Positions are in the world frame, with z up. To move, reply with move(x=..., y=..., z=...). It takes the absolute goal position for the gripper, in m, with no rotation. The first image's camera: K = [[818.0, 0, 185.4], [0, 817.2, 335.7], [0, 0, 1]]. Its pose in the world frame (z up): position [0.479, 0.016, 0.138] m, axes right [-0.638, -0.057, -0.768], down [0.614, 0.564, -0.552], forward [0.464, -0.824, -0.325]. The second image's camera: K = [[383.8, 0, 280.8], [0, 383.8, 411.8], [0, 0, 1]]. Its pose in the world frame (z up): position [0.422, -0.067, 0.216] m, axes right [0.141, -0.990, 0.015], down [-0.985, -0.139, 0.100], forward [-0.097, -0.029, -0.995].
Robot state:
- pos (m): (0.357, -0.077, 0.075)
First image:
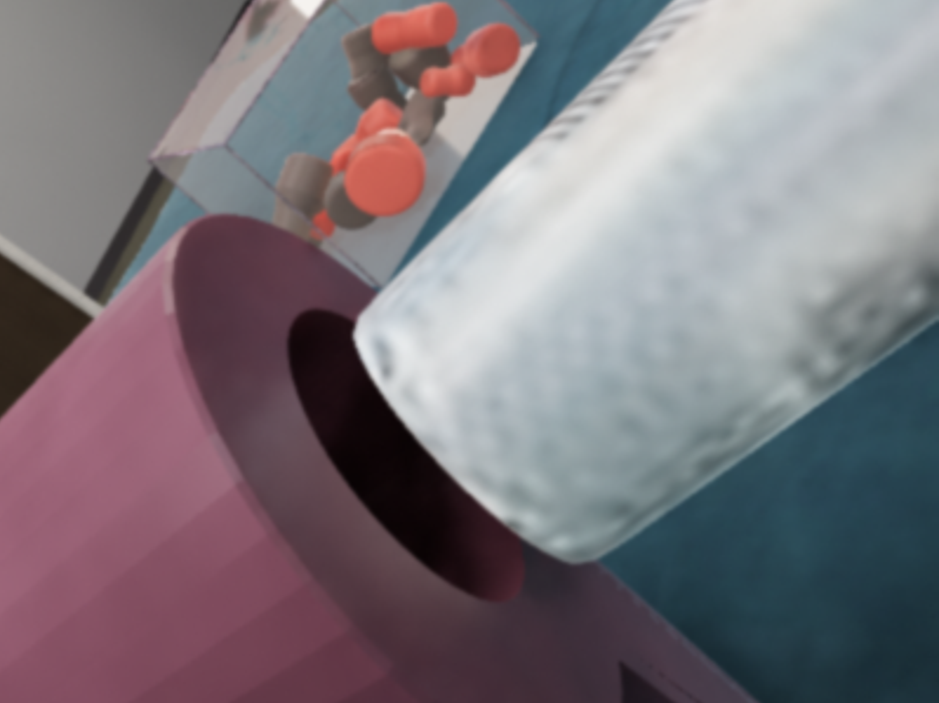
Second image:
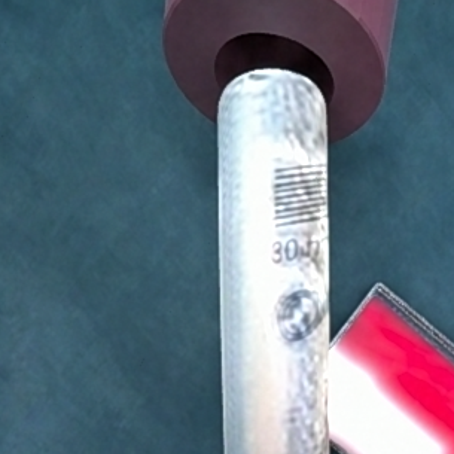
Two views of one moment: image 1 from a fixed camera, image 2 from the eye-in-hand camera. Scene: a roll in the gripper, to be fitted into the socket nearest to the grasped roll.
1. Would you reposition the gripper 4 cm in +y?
move(x=0.357, y=-0.037, z=0.075)
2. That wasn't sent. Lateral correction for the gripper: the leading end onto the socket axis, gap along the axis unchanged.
move(x=0.357, y=-0.077, z=0.079)
